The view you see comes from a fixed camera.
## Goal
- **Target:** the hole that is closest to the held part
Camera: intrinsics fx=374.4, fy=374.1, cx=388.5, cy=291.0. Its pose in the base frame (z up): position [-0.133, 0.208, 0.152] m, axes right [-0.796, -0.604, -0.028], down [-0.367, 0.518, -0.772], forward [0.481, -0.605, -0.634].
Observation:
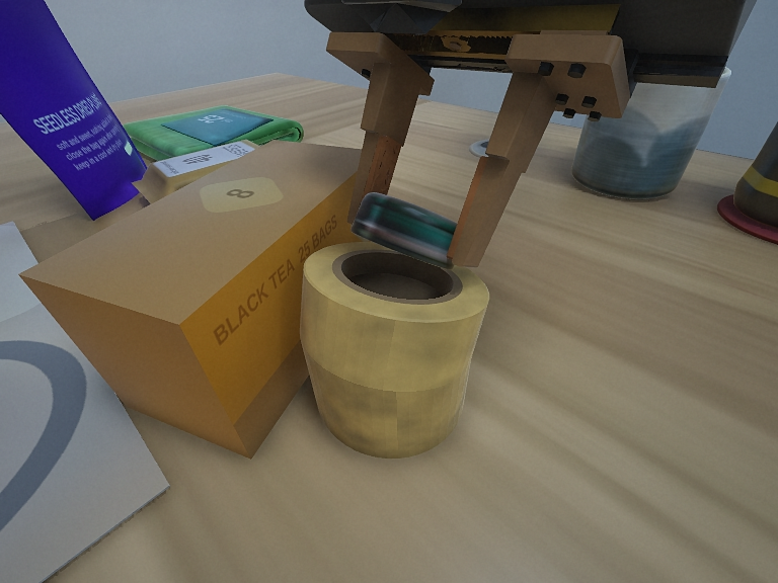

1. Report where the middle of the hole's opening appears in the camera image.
(397, 273)
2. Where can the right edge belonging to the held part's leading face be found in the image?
(451, 270)
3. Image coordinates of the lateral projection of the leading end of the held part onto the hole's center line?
(401, 251)
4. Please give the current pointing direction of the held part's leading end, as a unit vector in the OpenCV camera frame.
[-0.36, 0.92, 0.15]
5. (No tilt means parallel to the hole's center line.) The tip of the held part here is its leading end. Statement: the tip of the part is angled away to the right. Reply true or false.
false
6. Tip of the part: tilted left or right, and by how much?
Left by 11.0°
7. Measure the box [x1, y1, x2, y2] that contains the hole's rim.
[341, 252, 453, 299]
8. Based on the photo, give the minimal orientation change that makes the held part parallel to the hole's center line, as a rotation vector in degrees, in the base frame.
[-20, 1, 0]
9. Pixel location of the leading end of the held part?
(401, 250)
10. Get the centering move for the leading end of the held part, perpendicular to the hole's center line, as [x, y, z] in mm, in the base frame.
[-0.6, 0.5, 0.2]
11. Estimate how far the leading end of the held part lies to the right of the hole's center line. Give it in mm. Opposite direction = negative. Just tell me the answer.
-0.2
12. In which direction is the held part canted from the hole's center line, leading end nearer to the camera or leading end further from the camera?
Nearer
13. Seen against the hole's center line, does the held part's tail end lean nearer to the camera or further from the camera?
Further
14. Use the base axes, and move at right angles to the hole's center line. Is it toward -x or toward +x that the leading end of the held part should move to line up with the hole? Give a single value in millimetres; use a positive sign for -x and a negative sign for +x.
0.6
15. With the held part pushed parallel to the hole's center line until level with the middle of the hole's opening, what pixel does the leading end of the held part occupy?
(397, 272)
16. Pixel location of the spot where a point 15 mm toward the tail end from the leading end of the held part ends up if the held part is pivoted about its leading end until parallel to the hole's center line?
(408, 212)
